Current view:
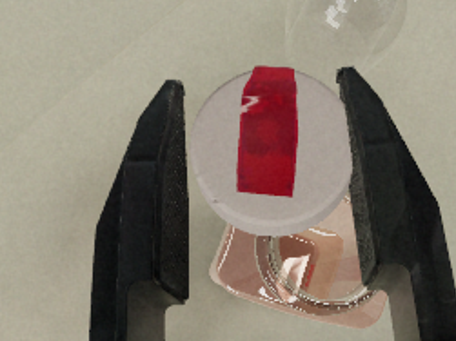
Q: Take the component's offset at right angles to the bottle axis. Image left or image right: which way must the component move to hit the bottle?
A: Image right
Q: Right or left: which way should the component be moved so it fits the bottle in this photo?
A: right
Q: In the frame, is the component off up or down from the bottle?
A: up
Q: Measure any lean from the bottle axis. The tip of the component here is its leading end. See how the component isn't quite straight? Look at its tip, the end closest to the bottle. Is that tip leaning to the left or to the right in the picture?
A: Right
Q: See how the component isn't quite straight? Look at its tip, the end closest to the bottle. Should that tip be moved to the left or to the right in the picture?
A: Left
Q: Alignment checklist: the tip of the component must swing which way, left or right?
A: left
